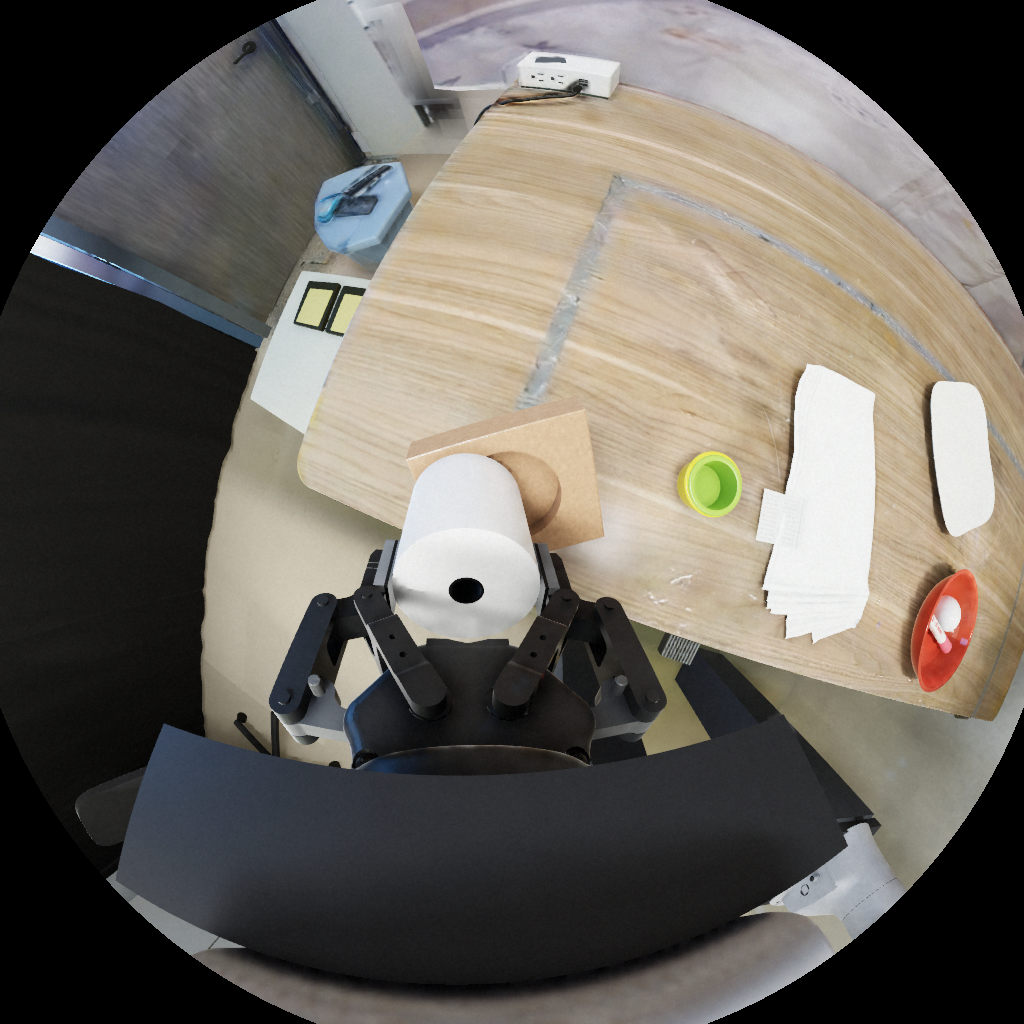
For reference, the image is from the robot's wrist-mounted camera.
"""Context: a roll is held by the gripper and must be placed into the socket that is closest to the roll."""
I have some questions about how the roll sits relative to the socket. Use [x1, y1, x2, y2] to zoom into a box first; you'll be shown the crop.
[280, 380, 620, 720]
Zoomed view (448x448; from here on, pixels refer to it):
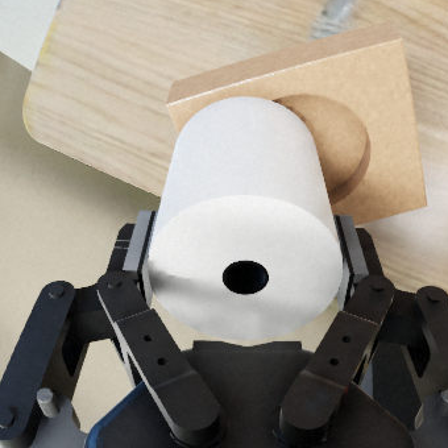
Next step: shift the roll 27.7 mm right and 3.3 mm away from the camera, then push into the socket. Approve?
No. Swing the roll's rear end 3.3° away from the camera, pivoting on its leading end. Then make that move, and push it straight in.
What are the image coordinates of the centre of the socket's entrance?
[301, 158]
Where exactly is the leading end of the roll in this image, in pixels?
[245, 163]
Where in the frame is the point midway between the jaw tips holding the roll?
[245, 231]
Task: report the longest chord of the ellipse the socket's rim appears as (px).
141 px
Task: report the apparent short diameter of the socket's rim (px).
118 px
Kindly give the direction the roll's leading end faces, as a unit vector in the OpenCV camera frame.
[-0.10, -0.52, 0.85]
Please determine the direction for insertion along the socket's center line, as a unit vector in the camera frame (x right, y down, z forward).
[-0.10, -0.57, 0.82]
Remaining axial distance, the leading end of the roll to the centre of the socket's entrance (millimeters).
4.9 mm
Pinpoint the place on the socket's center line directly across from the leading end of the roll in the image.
[302, 163]
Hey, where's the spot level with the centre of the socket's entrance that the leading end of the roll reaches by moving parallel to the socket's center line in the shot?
[245, 157]
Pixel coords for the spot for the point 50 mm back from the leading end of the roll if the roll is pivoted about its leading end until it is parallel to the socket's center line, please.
[245, 230]
